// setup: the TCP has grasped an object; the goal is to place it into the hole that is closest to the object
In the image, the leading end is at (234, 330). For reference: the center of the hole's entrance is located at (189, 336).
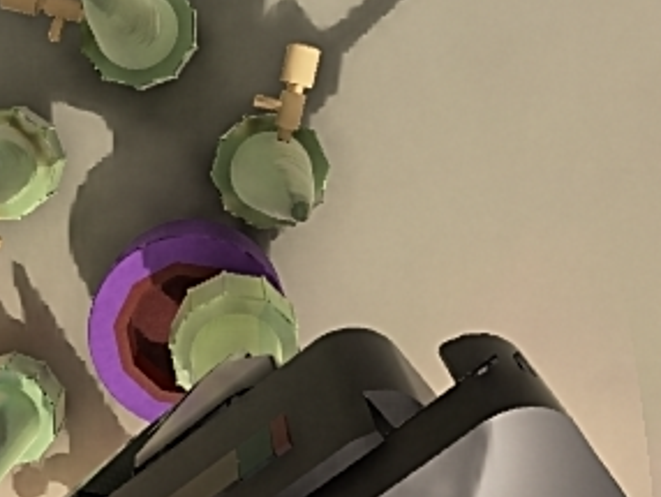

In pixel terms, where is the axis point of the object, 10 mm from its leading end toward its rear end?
(235, 346)
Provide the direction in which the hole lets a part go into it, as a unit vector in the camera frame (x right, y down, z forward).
[0.02, -0.28, 0.96]
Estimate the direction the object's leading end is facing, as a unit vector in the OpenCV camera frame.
[0.01, -0.39, 0.92]
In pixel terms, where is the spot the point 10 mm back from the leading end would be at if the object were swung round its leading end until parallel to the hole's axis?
(235, 341)
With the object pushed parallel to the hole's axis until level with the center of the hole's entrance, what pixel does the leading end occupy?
(234, 325)
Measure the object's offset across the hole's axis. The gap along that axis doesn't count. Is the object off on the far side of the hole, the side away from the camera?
No
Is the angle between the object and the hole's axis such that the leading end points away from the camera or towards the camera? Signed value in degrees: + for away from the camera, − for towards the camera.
-7
